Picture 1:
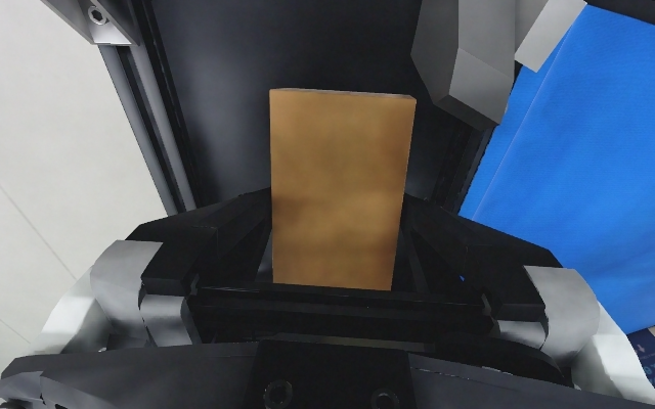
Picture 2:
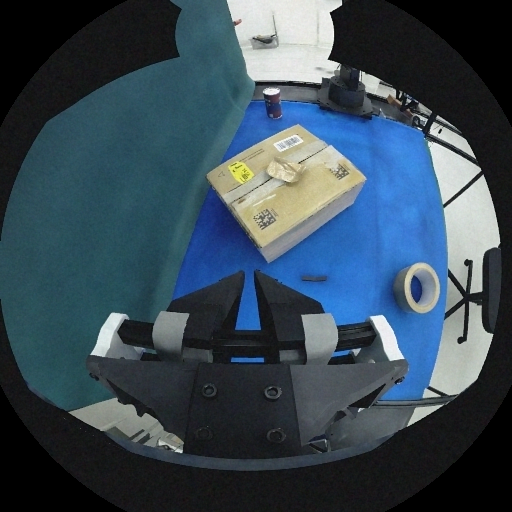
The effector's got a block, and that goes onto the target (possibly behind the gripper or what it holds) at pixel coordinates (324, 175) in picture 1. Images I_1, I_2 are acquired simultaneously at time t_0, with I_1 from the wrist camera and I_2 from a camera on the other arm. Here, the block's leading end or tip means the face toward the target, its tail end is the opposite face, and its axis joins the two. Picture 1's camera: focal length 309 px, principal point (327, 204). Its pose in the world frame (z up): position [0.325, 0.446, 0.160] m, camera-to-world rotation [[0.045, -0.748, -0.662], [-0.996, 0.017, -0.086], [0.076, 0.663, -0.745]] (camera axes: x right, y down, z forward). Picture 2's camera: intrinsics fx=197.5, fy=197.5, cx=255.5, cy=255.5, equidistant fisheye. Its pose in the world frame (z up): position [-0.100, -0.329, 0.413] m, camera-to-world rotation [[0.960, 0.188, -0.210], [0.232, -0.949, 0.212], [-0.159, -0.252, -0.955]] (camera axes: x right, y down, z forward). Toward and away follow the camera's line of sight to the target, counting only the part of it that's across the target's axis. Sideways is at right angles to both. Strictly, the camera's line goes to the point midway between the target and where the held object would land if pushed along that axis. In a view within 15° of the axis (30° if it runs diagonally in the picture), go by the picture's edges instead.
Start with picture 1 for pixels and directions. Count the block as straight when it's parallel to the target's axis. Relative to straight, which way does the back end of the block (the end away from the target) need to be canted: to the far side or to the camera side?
Far side
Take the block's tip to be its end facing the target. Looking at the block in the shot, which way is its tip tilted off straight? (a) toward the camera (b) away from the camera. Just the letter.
b
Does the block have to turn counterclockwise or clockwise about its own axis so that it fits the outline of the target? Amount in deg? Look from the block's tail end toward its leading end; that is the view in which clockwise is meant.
Counterclockwise, 0.8°
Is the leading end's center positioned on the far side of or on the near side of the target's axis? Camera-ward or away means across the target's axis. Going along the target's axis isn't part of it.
Near side
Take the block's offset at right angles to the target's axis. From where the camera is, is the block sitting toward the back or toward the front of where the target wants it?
front
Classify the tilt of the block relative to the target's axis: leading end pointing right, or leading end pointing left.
Right
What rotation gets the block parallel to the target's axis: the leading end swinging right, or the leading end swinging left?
Left
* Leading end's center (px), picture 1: (341, 190)
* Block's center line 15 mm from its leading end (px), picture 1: (340, 199)
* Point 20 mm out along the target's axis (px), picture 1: (326, 194)
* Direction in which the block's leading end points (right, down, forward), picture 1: [0.05, -0.35, 0.94]
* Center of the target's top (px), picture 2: (392, 113)
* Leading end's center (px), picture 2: (398, 109)
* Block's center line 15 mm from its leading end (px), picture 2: (400, 106)
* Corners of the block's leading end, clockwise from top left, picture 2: (386, 98), (405, 113), (409, 120), (390, 104)
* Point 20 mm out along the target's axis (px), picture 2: (393, 109)
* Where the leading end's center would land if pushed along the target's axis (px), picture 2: (395, 115)
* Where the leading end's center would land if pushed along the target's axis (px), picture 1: (335, 156)
